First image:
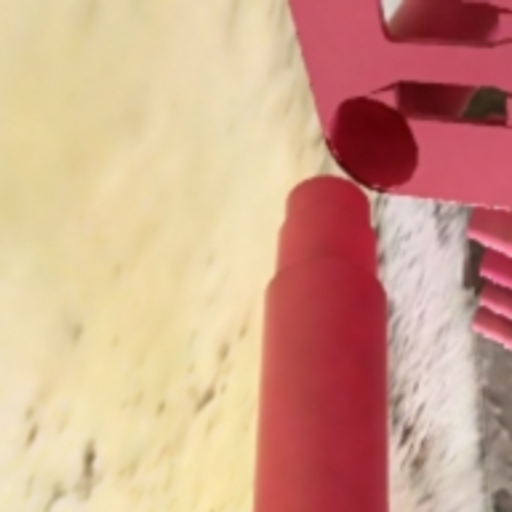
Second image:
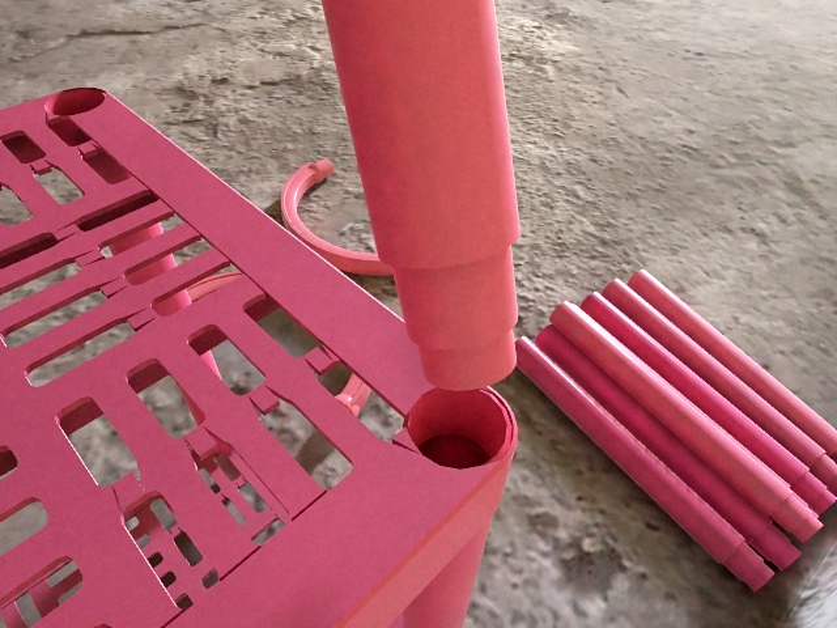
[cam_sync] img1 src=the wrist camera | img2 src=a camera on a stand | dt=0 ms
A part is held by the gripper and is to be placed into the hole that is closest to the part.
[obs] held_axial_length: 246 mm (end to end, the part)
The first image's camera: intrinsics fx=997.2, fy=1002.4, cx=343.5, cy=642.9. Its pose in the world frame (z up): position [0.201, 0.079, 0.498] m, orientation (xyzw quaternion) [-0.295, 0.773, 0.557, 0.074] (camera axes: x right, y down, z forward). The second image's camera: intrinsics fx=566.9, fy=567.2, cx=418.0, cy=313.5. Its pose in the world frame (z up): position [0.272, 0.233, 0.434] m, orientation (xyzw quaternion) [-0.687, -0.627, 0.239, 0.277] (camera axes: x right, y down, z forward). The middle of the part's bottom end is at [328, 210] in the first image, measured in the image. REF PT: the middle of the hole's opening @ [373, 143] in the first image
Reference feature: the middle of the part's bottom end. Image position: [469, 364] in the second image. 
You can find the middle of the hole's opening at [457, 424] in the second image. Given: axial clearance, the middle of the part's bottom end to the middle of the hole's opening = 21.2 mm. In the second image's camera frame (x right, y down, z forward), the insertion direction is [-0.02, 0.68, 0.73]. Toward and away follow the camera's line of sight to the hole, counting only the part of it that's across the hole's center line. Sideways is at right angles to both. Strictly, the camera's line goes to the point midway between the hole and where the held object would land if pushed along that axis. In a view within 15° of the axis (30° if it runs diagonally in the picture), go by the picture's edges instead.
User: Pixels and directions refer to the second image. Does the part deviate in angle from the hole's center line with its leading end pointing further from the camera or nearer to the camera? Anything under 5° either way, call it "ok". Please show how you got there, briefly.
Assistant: If it were straight, the part would be seen about 38° from end-on
It's seen about 60° from end-on
Its back end leans 60 - 38 = 22° further from the camera, so its leading end points nearer to the camera
Answer: nearer
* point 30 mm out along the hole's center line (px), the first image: [310, 236]
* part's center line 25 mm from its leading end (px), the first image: [325, 305]
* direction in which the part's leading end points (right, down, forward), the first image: [0.01, -0.92, 0.39]
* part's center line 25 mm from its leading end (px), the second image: [448, 239]
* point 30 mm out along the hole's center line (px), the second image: [469, 334]
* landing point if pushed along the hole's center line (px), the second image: [460, 424]
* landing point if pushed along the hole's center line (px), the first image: [372, 145]

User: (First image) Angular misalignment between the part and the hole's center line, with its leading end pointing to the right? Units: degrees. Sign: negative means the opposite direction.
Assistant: -23

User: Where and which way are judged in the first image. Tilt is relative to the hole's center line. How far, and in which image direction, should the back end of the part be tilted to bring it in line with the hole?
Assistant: 23° to the left
